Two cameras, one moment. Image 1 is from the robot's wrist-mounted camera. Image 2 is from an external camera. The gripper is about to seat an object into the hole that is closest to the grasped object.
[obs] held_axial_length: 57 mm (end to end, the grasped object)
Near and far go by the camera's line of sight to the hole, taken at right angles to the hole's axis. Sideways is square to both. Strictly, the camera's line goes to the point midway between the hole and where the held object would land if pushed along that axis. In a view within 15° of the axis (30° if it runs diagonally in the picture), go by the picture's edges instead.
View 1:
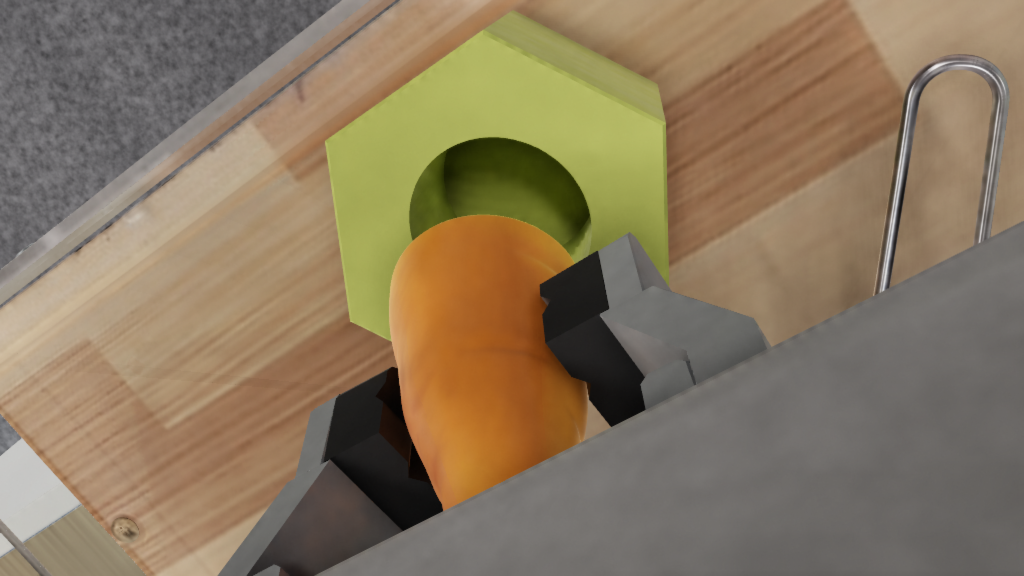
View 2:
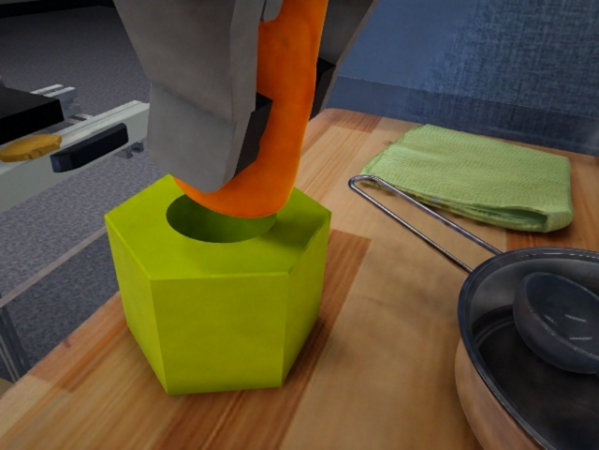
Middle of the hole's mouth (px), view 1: (498, 228)
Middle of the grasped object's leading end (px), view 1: (486, 297)
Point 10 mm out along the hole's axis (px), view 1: (491, 246)
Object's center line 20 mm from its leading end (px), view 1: (488, 372)
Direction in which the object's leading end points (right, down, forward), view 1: [-0.04, -0.54, 0.84]
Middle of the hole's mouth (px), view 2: (222, 212)
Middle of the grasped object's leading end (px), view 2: (231, 181)
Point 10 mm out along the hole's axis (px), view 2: (221, 182)
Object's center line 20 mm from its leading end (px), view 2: (249, 114)
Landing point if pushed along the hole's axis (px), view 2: (232, 224)
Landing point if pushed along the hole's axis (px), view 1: (497, 269)

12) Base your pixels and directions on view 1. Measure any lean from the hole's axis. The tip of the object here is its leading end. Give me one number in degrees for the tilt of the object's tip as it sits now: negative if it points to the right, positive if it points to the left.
+12°

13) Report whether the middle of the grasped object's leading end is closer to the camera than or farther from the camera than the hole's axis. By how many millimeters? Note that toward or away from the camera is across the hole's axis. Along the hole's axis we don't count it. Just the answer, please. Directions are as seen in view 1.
7 mm farther

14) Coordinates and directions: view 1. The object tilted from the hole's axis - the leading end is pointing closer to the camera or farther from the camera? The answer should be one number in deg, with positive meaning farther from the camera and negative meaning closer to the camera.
-9

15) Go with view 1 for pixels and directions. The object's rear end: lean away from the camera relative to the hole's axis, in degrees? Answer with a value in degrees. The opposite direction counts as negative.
9

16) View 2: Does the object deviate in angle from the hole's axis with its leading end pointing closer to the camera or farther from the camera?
Farther

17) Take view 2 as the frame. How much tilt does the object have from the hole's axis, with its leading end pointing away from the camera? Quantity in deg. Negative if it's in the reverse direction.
8
